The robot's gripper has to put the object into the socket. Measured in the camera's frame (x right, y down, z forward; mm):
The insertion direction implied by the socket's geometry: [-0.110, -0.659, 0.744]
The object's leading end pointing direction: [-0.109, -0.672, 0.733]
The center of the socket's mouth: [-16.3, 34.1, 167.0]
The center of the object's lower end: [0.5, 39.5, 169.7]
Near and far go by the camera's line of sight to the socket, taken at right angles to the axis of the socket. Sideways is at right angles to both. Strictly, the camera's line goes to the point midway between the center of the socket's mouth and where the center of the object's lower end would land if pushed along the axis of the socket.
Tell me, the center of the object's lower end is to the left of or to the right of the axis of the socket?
right
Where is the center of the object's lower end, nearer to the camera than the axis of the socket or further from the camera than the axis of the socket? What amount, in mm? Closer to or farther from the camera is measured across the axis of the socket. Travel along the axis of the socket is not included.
6.2 mm further
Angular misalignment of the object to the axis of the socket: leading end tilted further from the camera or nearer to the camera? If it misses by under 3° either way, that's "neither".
neither
